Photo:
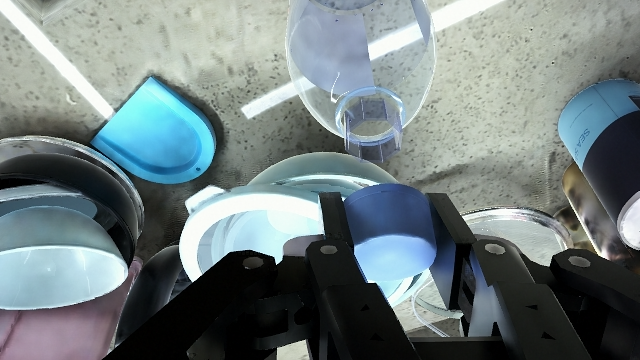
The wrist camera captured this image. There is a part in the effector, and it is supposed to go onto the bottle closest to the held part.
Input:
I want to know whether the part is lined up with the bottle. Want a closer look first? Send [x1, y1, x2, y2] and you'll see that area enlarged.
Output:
[240, 10, 520, 290]
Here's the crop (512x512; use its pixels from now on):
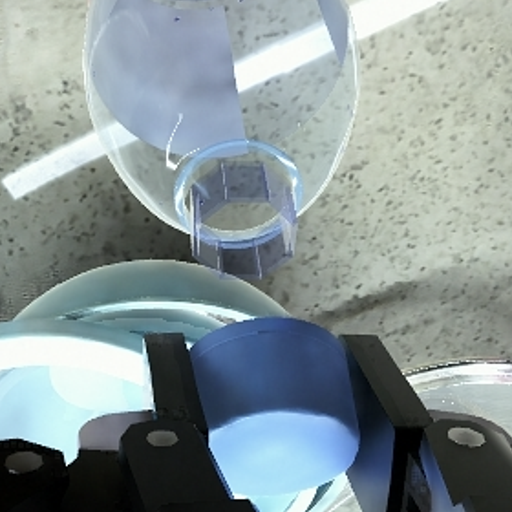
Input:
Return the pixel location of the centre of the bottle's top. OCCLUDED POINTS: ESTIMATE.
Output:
(244, 239)
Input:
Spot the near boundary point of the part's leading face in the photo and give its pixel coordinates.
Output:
(254, 317)
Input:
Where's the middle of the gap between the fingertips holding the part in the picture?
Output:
(256, 381)
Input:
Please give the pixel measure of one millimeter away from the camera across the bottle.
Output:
3.6
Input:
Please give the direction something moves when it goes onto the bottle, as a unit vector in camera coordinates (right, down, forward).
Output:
[-0.01, -0.66, 0.76]
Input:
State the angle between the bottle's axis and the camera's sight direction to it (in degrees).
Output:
37°
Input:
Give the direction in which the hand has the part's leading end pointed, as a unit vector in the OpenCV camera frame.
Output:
[-0.02, -0.77, 0.63]
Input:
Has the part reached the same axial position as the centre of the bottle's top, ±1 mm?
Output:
no
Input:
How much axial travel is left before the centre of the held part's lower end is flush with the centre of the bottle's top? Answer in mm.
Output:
48 mm
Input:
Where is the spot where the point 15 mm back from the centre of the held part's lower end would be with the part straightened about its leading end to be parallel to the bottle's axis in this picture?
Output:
(271, 430)
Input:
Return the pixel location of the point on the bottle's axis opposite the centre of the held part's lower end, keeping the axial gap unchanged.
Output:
(266, 393)
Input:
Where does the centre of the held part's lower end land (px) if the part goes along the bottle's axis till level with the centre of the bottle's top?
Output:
(240, 216)
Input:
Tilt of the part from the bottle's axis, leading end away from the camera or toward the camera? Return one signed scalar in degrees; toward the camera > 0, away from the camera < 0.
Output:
10
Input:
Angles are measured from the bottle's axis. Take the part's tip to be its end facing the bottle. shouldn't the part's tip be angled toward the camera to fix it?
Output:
no
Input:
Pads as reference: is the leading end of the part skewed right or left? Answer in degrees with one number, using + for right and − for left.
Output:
1
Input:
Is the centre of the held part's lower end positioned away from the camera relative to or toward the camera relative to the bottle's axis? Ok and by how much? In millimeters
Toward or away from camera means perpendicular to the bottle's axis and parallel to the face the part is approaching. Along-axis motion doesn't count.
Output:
toward, 7 mm
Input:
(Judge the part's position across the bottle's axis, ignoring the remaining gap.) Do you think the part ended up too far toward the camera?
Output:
Yes
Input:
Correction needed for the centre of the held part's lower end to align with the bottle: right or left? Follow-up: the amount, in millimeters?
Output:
0 mm
